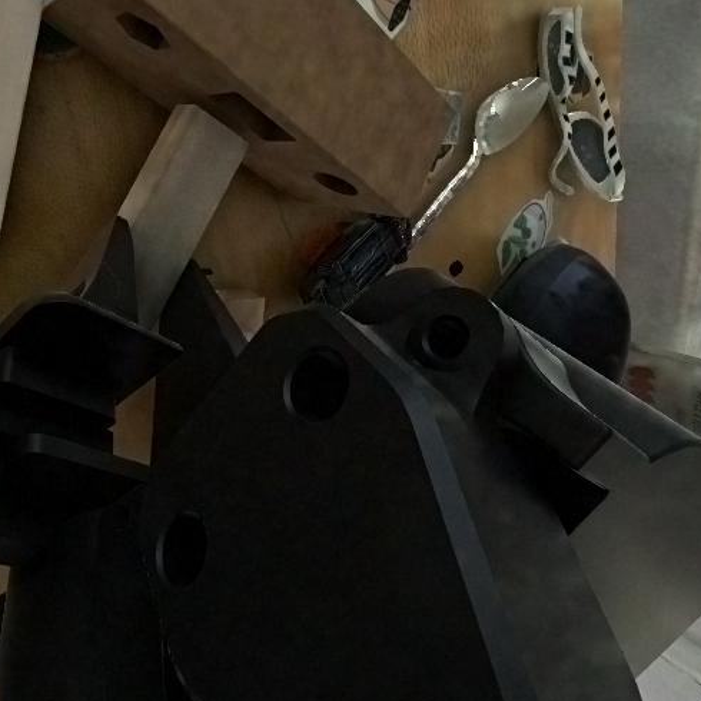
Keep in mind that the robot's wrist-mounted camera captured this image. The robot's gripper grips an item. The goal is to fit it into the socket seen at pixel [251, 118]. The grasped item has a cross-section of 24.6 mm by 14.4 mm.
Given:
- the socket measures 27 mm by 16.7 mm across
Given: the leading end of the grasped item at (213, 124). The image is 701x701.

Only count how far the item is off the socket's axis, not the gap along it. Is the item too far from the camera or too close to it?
Too far from the camera, by 13.4 mm.

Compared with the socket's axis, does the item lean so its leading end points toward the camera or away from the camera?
toward

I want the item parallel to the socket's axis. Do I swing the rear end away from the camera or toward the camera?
toward

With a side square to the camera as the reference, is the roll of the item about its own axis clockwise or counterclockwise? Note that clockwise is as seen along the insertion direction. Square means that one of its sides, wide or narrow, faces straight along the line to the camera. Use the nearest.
clockwise

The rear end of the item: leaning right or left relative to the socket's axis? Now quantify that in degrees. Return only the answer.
left, 1 degree

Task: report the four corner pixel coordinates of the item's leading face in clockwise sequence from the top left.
(175, 104), (195, 103), (251, 144), (228, 142)

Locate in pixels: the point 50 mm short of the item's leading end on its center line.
(142, 258)

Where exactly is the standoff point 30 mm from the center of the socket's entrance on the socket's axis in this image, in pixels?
(208, 204)

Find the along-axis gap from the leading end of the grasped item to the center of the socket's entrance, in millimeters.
3.1 mm

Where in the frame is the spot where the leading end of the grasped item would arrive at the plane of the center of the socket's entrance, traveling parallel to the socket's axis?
(217, 116)

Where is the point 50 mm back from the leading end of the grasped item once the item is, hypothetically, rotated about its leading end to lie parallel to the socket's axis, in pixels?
(144, 259)
